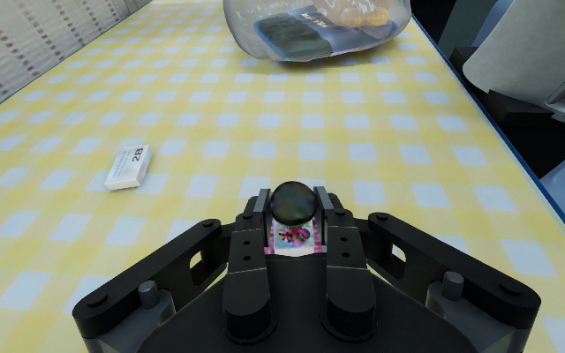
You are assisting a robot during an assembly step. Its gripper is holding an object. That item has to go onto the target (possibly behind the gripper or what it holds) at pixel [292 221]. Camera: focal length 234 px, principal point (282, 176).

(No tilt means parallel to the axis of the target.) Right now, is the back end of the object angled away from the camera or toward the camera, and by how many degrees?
Toward the camera, 11 degrees
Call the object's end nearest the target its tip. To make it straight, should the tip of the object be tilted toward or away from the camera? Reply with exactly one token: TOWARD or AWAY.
TOWARD
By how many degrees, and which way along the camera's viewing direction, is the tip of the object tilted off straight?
11° away from the camera
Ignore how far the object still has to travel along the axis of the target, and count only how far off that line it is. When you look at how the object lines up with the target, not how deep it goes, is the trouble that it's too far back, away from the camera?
No
